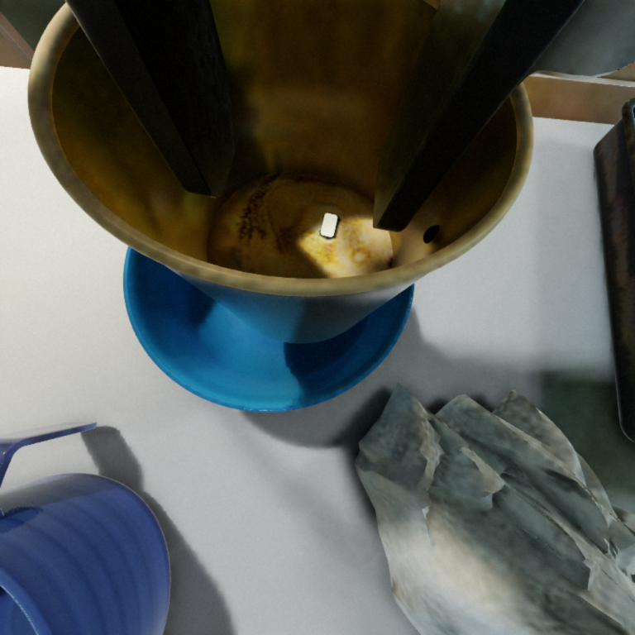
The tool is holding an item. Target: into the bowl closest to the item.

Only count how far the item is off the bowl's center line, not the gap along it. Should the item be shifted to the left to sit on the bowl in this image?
Yes

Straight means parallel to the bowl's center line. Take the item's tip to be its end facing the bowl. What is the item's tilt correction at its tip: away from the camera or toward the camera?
The tip needs 2° away from the camera.

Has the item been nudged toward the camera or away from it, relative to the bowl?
Toward it
